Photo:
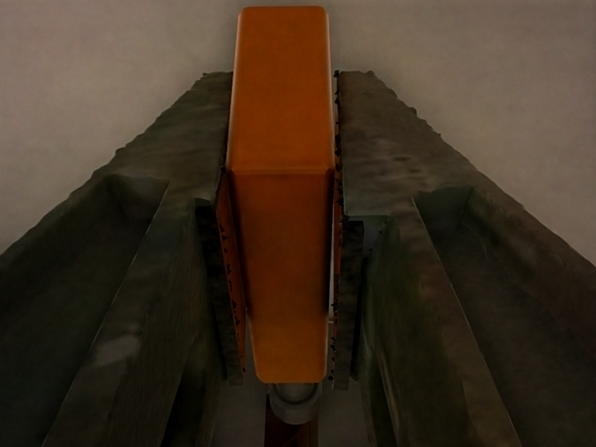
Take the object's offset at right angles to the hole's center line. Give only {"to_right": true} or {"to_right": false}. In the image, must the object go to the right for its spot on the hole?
{"to_right": true}
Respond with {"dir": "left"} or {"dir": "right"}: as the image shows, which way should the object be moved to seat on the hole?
{"dir": "right"}
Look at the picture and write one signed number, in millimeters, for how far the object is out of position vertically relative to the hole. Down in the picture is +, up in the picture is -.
+1.9 mm
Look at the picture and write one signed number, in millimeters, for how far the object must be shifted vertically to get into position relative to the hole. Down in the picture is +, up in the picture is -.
-1.9 mm
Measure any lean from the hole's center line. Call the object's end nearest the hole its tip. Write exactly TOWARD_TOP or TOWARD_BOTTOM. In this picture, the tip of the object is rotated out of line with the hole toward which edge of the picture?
TOWARD_TOP
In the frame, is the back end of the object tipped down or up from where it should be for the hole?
down
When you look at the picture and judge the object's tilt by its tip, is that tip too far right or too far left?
The tip is too far right.
